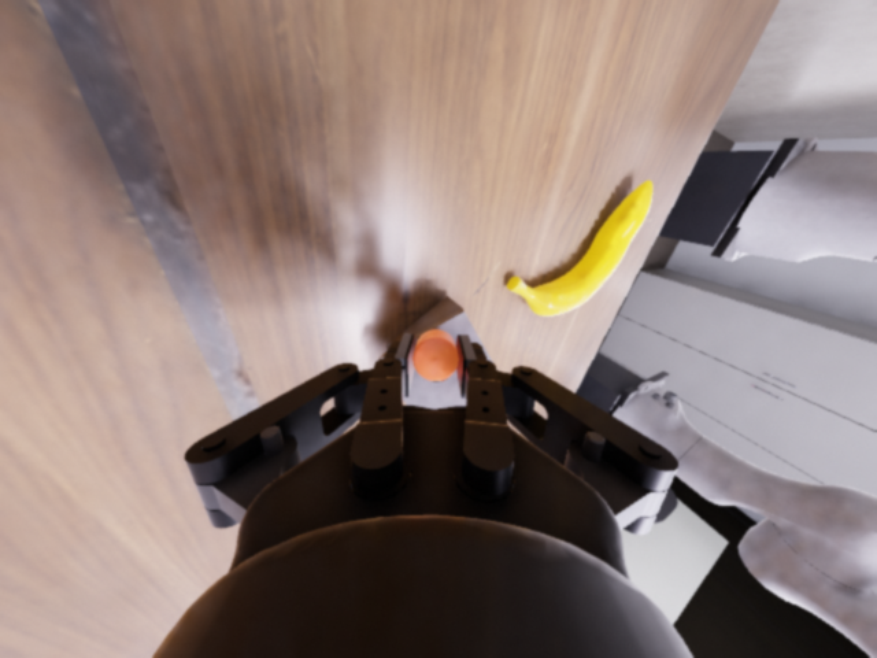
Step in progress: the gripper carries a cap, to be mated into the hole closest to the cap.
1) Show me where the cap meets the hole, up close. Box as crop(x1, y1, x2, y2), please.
crop(370, 300, 510, 440)
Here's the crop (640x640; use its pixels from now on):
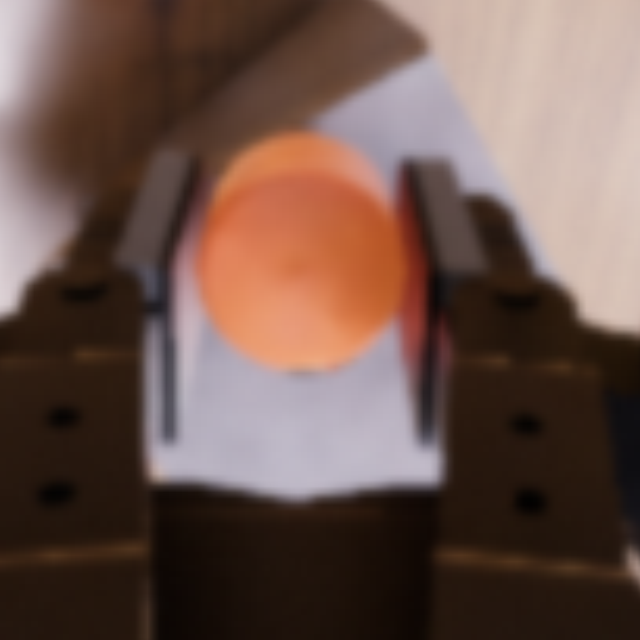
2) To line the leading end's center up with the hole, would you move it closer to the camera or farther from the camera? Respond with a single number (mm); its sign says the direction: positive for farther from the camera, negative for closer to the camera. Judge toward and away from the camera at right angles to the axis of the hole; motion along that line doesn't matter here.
11.6
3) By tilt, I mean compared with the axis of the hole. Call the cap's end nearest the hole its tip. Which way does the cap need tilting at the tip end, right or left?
Right
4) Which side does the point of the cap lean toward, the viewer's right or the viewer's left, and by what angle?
The viewer's left, 3.3°
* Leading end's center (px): (302, 225)
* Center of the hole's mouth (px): (302, 286)
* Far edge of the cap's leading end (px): (280, 312)
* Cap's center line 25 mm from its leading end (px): (301, 274)
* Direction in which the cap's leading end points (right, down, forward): [0.00, -0.16, 0.99]
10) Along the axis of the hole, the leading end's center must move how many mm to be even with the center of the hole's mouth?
Unclear at this size: probably 5 to 24 mm. A closer look would help.
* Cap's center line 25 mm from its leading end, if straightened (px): (289, 272)
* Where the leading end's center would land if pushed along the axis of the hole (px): (306, 212)
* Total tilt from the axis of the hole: 3.3°
